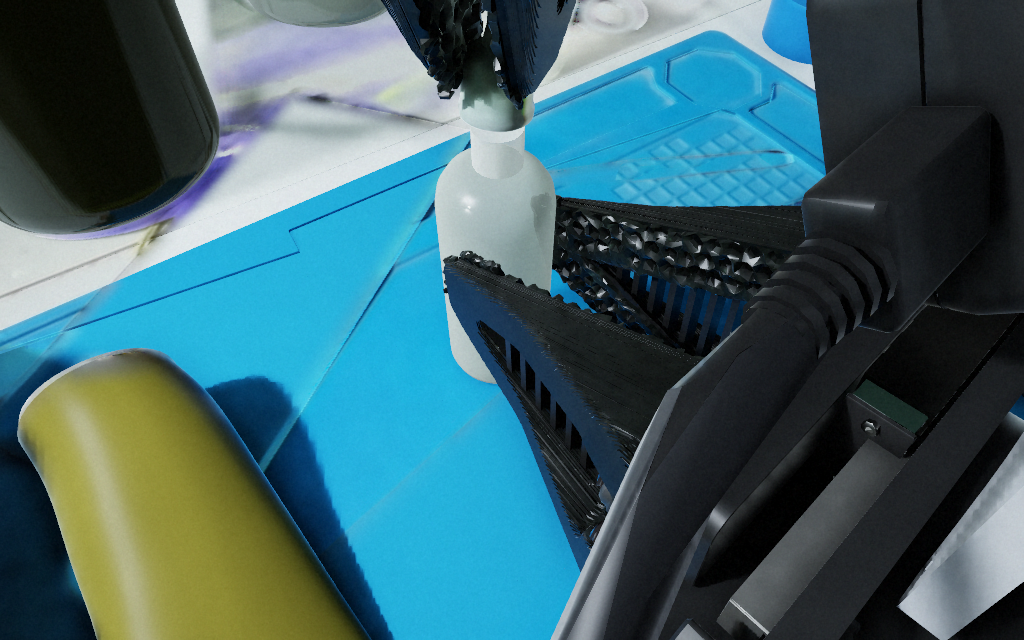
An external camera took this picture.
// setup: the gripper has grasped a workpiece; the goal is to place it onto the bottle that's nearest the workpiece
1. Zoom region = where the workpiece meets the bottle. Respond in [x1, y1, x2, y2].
[430, 70, 560, 200]
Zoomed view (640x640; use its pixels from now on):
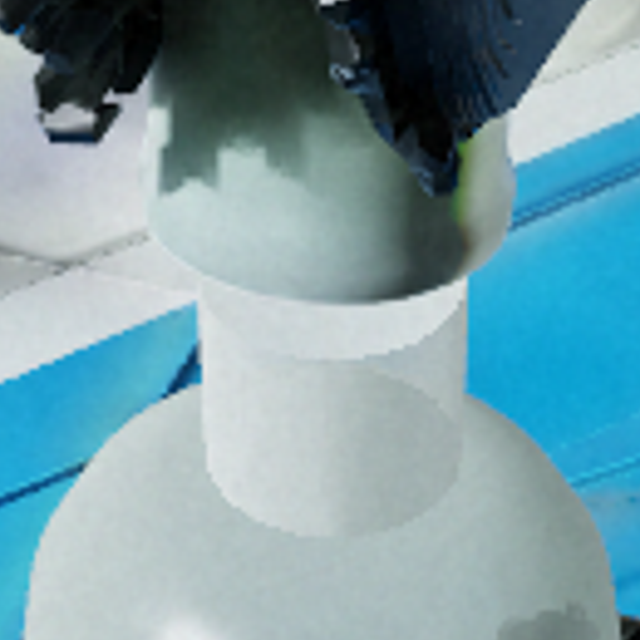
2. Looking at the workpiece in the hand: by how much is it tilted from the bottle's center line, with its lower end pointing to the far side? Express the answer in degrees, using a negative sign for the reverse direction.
-6
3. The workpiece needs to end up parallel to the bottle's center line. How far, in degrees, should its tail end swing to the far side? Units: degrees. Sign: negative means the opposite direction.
-6
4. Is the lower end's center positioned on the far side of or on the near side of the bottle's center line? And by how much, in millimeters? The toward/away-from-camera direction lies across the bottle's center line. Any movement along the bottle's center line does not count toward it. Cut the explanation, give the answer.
0 mm
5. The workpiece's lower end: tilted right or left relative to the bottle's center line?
left
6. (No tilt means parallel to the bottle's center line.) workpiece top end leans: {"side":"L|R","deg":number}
{"side":"R","deg":2}
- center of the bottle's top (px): (333, 272)
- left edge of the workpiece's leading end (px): (136, 198)
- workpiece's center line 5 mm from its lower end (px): (330, 86)
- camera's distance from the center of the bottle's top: 14.7 cm
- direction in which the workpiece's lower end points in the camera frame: [-0.04, 0.68, 0.73]
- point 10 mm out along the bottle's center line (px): (330, 55)
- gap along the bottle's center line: 3 mm
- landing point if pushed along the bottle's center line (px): (327, 271)
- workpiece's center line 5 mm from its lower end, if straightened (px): (325, 94)
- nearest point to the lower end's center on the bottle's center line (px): (332, 204)
